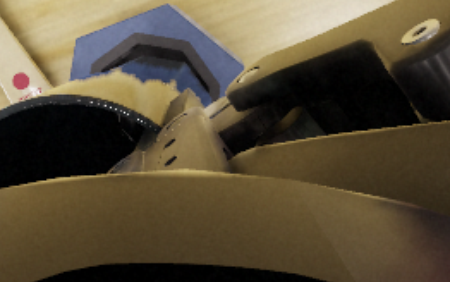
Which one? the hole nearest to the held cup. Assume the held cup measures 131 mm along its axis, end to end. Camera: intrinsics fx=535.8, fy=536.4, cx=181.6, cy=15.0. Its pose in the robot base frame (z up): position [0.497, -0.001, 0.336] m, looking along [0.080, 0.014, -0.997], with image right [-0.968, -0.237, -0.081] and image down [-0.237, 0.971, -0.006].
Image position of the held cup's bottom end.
(157, 109)

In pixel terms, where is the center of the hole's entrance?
(151, 101)

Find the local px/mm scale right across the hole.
1.9

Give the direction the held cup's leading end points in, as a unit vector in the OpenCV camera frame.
[0.12, -0.09, 0.99]

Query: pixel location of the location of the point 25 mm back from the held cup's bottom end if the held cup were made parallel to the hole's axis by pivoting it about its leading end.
(149, 119)

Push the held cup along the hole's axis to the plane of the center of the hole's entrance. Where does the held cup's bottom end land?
(162, 102)

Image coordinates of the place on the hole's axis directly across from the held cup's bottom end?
(144, 109)

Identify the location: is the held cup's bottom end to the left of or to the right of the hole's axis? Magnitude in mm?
right, 6.1 mm

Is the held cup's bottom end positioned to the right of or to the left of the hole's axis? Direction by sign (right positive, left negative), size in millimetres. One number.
6.1

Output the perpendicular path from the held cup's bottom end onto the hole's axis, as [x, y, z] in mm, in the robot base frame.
[5.9, 1.3, 0.0]

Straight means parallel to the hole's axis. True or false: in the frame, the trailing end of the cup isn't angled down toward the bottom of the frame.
False

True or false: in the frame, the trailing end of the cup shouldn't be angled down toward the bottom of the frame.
True

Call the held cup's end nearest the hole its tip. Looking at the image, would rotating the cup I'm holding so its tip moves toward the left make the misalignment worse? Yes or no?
No

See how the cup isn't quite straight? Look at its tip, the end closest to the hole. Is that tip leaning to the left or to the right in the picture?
Right

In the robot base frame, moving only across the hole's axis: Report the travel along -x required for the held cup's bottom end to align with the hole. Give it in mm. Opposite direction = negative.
-5.9

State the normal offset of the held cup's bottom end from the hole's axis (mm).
6.1 mm
